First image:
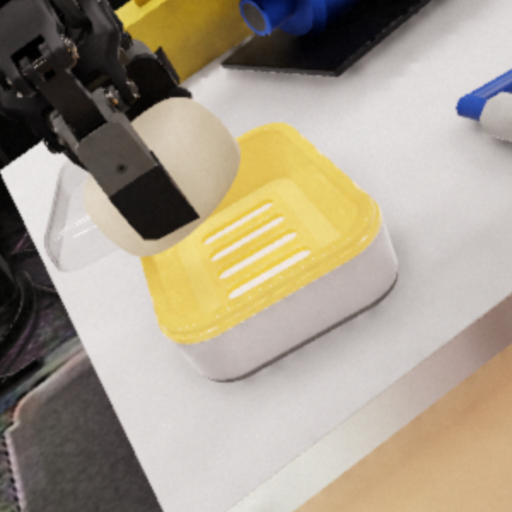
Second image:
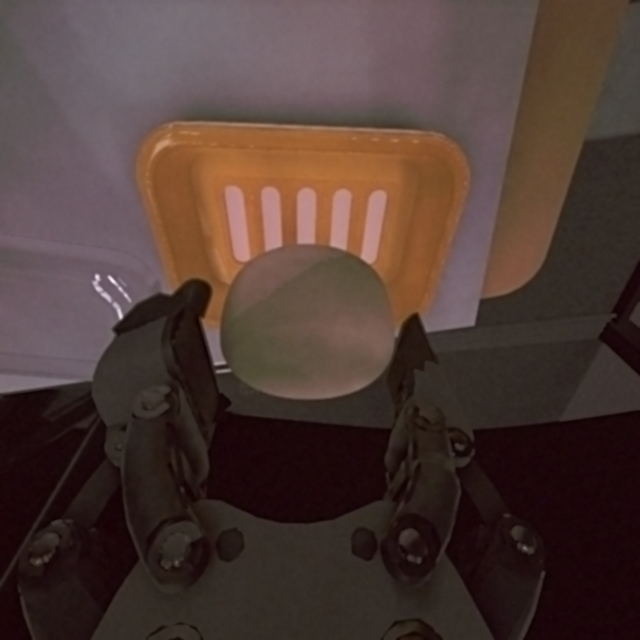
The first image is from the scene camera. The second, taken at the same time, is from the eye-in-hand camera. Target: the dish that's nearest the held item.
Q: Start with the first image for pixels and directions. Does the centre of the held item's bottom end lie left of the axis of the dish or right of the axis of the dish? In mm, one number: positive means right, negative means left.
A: -14.8
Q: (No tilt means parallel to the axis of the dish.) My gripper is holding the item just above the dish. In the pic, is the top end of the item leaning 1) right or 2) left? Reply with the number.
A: 2
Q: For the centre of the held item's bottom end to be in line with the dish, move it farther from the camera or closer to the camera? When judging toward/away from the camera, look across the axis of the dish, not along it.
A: farther
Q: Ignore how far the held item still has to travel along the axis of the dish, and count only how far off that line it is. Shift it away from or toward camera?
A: Away
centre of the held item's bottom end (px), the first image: (184, 199)
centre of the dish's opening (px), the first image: (230, 209)
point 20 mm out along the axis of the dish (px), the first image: (209, 173)
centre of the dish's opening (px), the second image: (306, 252)
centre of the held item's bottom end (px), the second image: (308, 301)
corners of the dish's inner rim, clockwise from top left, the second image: (138, 143), (468, 155), (417, 324), (189, 322)
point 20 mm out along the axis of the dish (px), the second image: (306, 276)
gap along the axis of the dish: 16.3 mm
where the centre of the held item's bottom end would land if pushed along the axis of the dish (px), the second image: (308, 281)
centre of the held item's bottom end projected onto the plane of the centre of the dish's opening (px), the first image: (202, 227)
